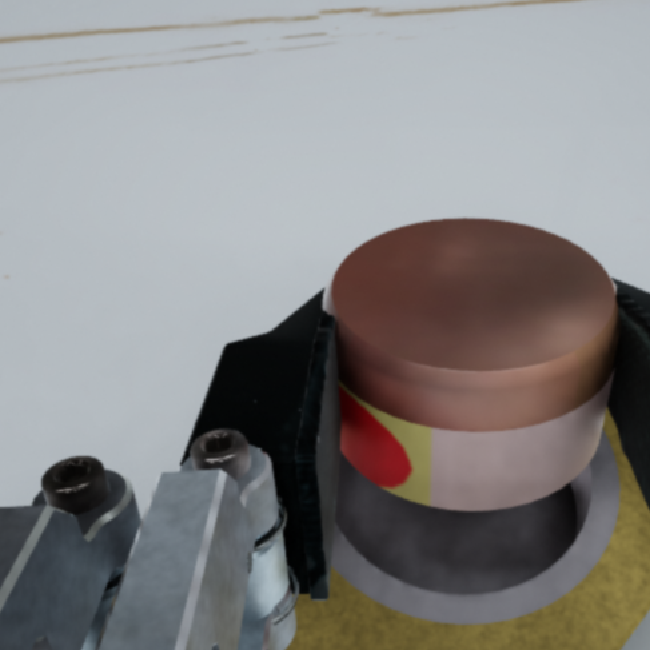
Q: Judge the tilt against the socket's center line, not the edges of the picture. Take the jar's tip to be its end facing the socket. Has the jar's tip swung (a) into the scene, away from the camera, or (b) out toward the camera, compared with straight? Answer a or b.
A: b
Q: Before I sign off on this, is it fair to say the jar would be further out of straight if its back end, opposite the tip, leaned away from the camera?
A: Yes
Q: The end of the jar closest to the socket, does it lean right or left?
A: It leans right.
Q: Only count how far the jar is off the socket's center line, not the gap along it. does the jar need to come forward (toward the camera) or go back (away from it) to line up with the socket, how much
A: forward, 5.7 mm
